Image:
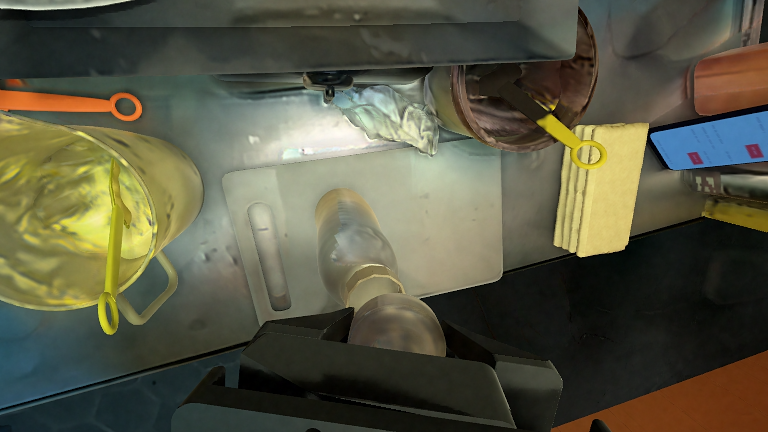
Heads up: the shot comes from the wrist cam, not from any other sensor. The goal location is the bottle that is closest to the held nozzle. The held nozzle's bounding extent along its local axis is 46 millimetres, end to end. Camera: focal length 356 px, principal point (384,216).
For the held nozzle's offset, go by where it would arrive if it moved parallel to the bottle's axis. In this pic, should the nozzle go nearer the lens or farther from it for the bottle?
Farther

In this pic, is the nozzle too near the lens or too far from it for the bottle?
Too near

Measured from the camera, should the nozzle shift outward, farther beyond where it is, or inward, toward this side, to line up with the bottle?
Outward

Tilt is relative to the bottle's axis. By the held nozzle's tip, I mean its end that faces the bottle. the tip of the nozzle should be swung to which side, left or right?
left

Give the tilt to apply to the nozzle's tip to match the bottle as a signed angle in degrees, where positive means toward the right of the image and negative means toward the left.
-12°

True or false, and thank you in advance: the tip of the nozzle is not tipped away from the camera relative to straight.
False

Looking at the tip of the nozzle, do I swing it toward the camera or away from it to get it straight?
Toward
